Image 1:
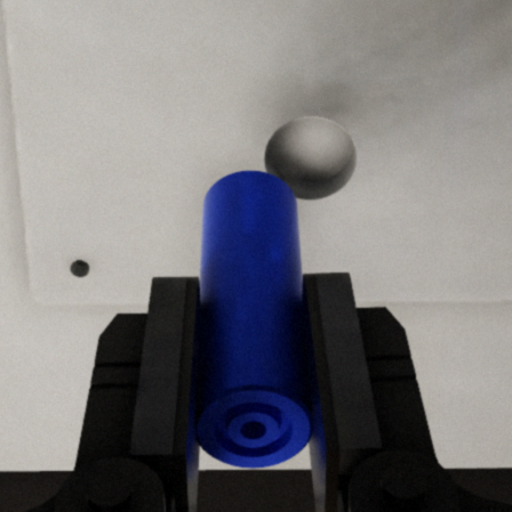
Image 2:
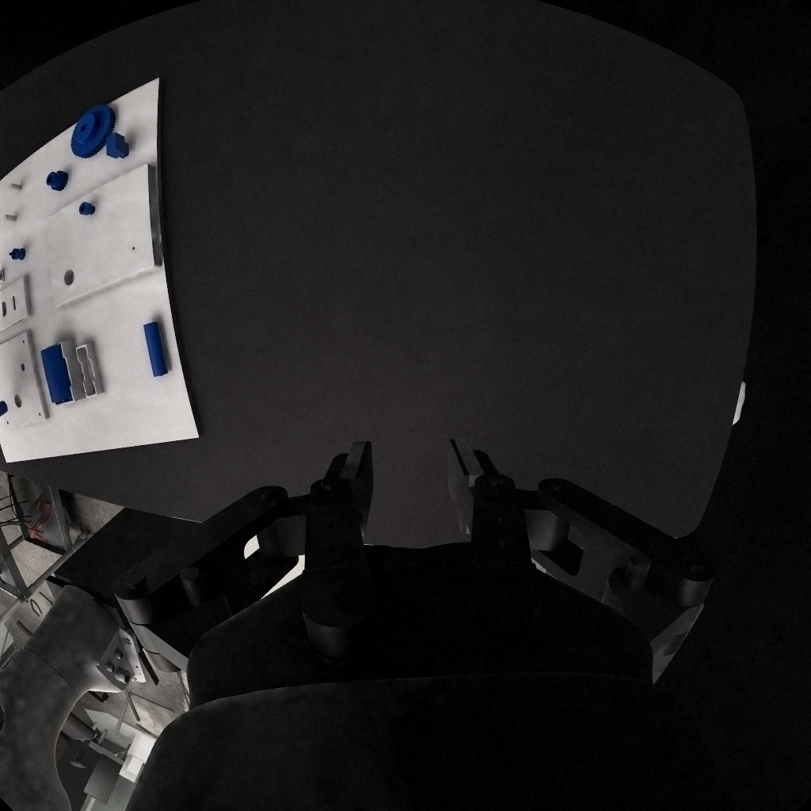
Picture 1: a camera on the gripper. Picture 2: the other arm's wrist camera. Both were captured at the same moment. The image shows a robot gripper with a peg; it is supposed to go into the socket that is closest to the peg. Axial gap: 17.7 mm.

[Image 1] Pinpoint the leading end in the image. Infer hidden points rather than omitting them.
(250, 206)
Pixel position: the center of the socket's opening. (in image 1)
(310, 158)
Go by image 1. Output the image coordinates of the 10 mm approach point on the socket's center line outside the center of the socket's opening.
(313, 183)
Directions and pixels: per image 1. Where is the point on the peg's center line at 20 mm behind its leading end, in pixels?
(251, 285)
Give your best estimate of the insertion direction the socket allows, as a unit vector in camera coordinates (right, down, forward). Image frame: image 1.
[0.00, -0.37, 0.93]
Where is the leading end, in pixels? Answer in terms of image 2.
(4, 406)
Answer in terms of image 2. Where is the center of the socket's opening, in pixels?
(17, 401)
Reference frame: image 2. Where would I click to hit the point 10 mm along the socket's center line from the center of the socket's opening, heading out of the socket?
(12, 403)
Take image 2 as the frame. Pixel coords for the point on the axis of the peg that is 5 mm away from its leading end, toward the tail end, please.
(1, 407)
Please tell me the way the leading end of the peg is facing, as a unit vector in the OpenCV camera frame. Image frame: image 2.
[-0.05, -0.41, 0.91]
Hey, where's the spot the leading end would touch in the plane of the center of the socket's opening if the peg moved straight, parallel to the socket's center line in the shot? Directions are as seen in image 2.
(14, 402)
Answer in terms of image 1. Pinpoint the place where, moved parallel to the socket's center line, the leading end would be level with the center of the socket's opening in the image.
(250, 161)
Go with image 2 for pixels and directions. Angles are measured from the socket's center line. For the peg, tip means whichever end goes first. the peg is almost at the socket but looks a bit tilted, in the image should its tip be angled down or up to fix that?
its tip should be angled down.
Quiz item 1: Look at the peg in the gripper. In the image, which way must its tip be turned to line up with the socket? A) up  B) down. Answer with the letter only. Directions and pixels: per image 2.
B
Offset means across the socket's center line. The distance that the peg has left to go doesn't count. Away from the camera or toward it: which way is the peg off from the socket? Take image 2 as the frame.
away
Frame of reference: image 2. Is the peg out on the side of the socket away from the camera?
Yes
